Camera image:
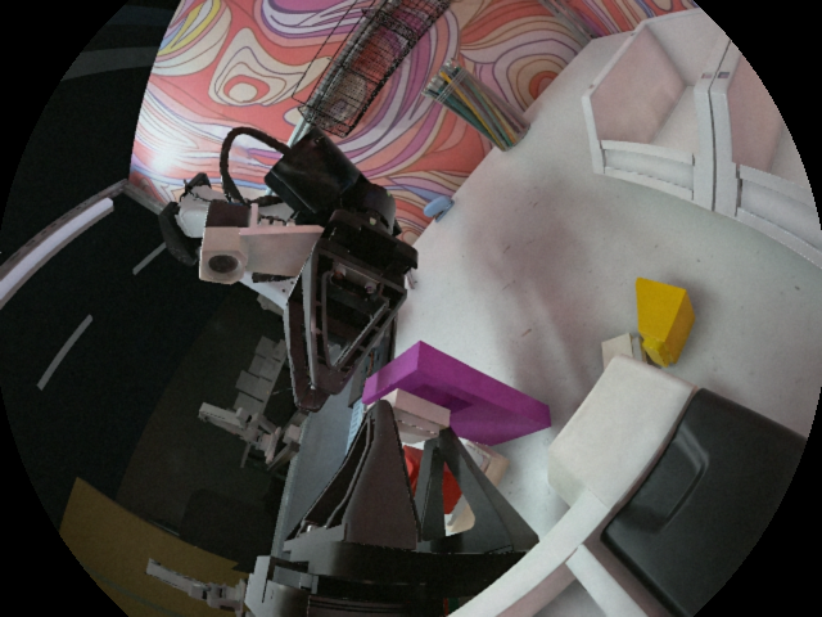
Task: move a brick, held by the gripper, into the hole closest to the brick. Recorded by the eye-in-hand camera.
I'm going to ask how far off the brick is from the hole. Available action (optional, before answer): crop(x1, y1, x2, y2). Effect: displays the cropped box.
crop(300, 290, 540, 530)
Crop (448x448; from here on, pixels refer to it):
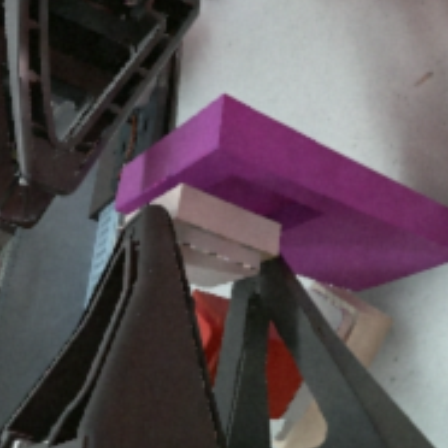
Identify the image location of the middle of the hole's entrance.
(243, 213)
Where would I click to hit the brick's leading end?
(200, 221)
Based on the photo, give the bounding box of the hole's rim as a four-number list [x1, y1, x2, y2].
[164, 173, 326, 243]
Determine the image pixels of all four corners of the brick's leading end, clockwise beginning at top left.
(125, 215), (182, 182), (281, 223), (215, 250)
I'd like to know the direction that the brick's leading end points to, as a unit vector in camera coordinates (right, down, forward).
[0.14, -0.71, 0.69]
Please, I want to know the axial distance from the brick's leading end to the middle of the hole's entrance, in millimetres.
4.7
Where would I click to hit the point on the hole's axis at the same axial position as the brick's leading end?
(242, 228)
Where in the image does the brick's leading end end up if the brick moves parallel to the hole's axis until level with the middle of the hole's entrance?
(202, 206)
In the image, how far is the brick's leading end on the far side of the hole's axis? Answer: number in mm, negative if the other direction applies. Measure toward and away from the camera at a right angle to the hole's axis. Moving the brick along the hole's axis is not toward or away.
-2.1
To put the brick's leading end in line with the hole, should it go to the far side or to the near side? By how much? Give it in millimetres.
2.1 mm to the far side
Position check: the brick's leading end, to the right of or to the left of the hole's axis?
Left
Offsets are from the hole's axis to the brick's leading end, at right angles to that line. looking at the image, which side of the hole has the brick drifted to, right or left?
left
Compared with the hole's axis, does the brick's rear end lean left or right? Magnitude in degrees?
2° left
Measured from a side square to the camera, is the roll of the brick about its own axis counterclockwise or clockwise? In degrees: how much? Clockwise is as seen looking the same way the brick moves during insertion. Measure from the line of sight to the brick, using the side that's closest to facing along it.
30° clockwise
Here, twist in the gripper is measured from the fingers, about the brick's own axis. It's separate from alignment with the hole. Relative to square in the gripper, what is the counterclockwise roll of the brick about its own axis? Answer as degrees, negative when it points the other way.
-1
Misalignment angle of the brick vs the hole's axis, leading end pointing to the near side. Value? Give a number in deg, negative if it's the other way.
0
